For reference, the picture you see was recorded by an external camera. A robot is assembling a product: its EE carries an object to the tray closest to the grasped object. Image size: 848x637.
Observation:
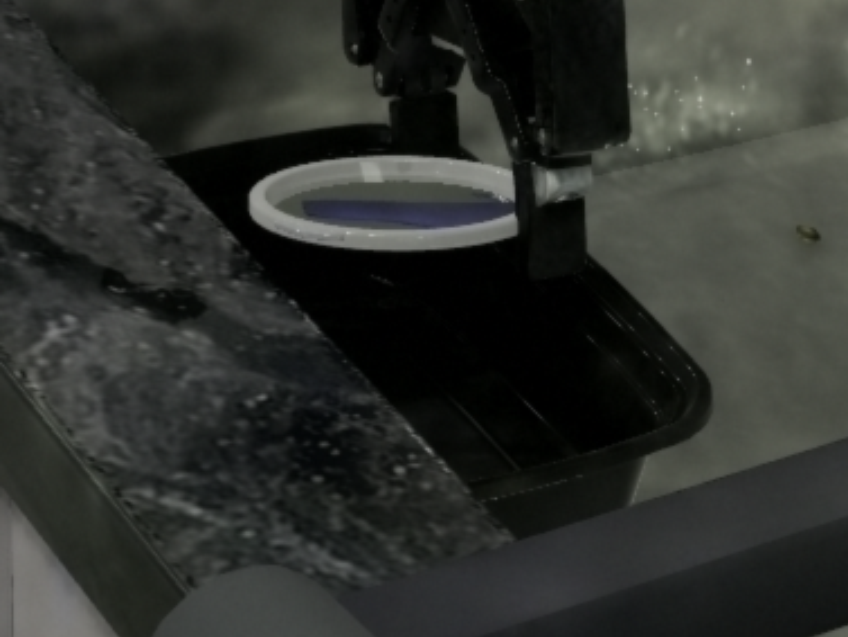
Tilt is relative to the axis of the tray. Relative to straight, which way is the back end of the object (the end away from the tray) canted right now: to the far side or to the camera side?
Far side

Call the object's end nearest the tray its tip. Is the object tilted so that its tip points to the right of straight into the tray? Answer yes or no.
yes

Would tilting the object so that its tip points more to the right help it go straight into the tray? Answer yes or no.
no

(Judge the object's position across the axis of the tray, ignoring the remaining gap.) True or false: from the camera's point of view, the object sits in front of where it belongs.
False

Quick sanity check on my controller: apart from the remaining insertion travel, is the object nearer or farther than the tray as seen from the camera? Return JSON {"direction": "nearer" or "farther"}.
{"direction": "farther"}

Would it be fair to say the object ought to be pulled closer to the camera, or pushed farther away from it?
pulled

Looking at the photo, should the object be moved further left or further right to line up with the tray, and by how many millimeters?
Further left, 10 mm

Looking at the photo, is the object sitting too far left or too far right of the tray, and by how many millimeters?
Too far right, 10 mm
